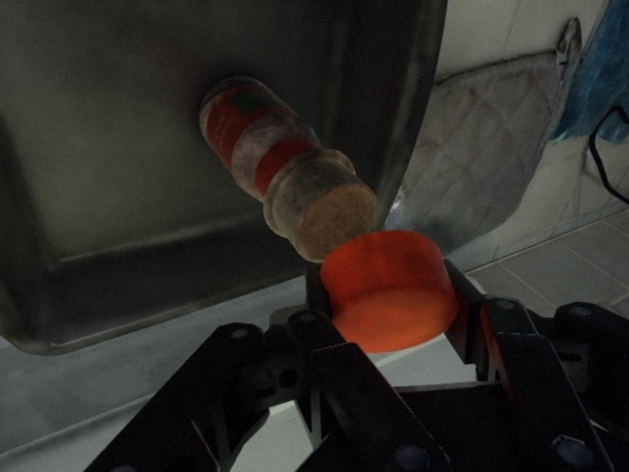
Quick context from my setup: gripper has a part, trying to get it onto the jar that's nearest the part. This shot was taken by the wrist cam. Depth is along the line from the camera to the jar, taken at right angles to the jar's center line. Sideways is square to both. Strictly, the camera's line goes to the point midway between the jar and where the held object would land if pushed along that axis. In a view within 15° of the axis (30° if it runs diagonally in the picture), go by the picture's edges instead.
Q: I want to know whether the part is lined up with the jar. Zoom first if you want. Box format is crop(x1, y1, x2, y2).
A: crop(260, 150, 490, 380)
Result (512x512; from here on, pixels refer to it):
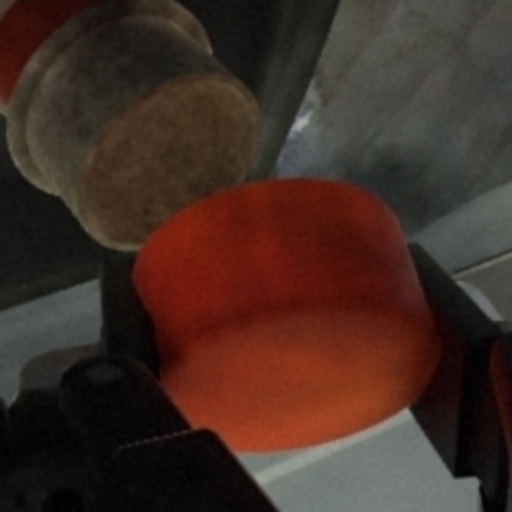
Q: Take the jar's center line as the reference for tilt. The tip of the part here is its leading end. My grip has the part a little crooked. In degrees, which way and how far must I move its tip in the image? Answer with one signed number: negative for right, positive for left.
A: 25°
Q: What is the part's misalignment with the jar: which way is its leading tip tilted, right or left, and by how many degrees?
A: Right, 25 degrees
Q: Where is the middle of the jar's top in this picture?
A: [173, 167]
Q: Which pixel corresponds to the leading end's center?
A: [265, 264]
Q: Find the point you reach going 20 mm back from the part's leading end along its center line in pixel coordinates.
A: [291, 375]
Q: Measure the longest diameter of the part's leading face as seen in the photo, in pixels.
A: 274 px
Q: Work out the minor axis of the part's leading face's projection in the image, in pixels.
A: 152 px
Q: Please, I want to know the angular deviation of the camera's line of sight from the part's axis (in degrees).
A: 56°
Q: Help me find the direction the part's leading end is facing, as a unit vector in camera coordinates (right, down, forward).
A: [-0.10, -0.77, 0.63]
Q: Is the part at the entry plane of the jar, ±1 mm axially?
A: No
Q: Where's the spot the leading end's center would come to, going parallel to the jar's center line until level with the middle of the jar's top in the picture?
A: [174, 167]
